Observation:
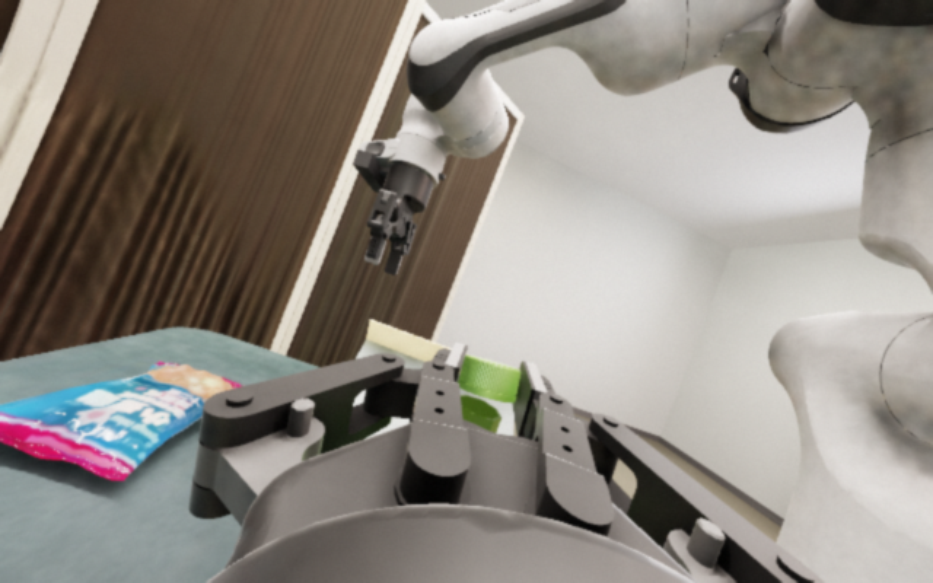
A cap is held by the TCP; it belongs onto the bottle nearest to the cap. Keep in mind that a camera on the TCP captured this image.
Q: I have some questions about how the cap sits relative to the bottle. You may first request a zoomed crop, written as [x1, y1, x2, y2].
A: [420, 350, 570, 500]
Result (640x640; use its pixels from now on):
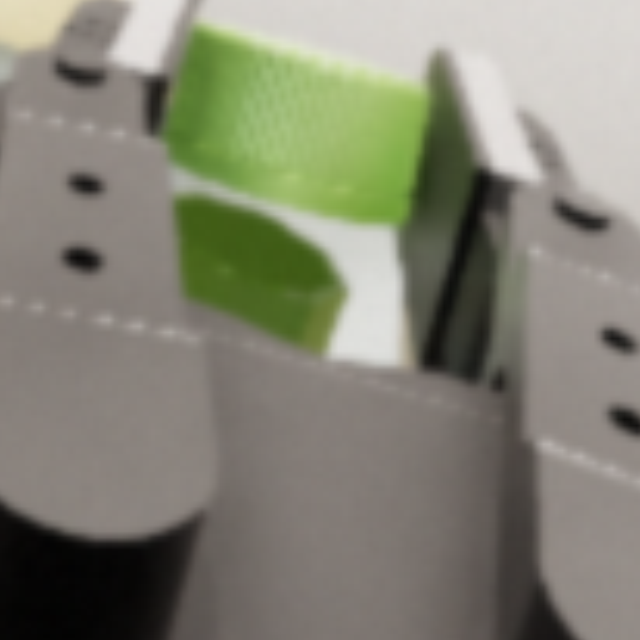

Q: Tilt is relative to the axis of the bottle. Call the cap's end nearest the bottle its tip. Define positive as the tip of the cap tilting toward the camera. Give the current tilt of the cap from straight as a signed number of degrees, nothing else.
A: 8

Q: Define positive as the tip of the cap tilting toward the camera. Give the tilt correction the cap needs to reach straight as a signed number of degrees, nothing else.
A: -8

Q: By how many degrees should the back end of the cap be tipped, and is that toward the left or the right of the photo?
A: 8°, toward the right.

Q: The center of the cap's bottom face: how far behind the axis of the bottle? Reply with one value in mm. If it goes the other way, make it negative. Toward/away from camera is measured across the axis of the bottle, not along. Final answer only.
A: 1.7

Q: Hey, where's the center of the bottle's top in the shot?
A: [250, 242]

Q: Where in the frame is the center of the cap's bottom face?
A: [280, 184]

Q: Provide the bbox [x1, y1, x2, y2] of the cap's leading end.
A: [157, 146, 406, 227]

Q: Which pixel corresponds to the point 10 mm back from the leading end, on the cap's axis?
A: [300, 100]

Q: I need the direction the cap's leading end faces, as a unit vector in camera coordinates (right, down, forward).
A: [-0.26, 0.95, -0.17]

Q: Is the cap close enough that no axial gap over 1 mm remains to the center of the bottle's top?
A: no

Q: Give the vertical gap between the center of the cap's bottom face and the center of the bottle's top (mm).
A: 7.1

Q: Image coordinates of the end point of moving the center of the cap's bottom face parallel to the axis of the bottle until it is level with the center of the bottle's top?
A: [258, 240]

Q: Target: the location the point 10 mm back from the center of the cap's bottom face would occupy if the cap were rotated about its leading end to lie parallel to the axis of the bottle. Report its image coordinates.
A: [311, 106]
